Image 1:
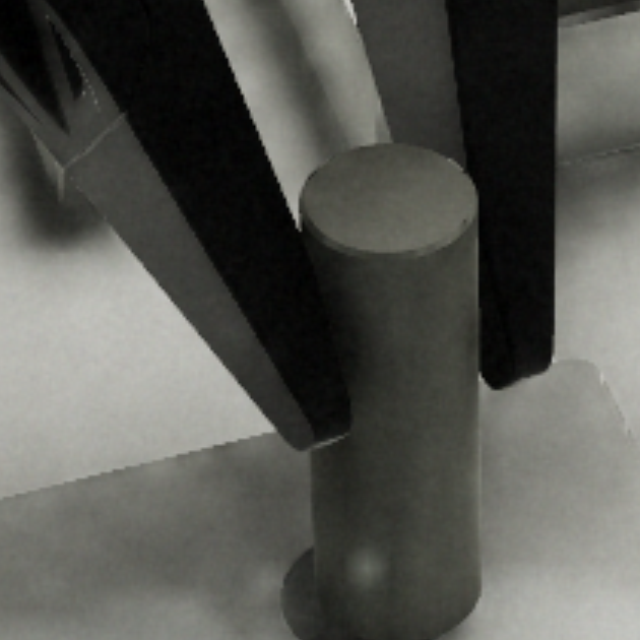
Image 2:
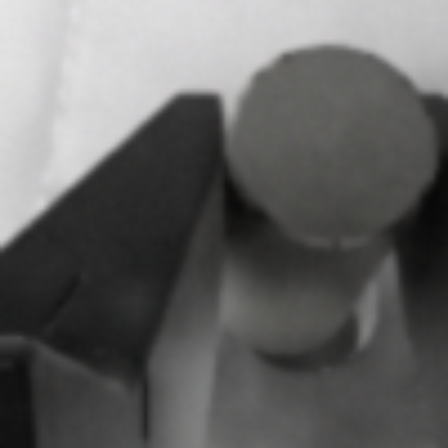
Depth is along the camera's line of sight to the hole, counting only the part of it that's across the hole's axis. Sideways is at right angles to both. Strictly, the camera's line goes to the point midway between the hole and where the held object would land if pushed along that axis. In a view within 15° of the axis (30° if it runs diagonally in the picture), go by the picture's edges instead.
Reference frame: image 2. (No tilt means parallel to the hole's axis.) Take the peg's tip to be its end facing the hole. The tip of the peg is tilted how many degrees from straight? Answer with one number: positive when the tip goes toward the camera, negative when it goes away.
-5°

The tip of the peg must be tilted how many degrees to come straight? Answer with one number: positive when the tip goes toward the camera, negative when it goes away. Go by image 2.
+5°

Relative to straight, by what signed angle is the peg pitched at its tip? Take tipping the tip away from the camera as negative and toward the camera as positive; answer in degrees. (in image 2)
-5°

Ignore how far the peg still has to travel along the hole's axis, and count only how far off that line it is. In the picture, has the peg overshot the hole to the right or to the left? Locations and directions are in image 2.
It has overshot to the left.
